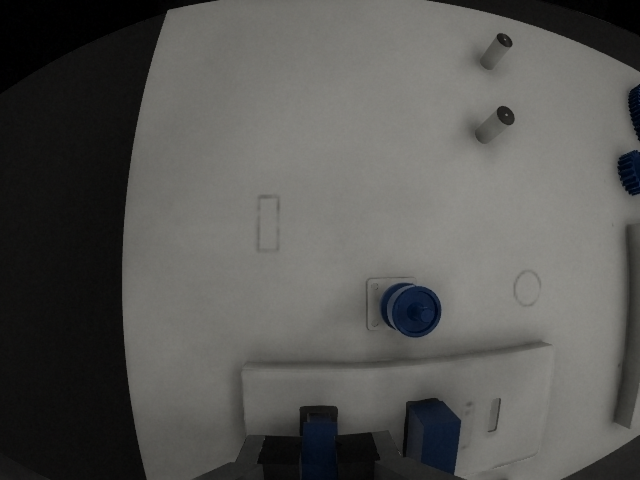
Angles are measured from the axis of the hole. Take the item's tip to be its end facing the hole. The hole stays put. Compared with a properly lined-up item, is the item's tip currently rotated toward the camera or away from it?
The tip is rotated 6° away from the camera.
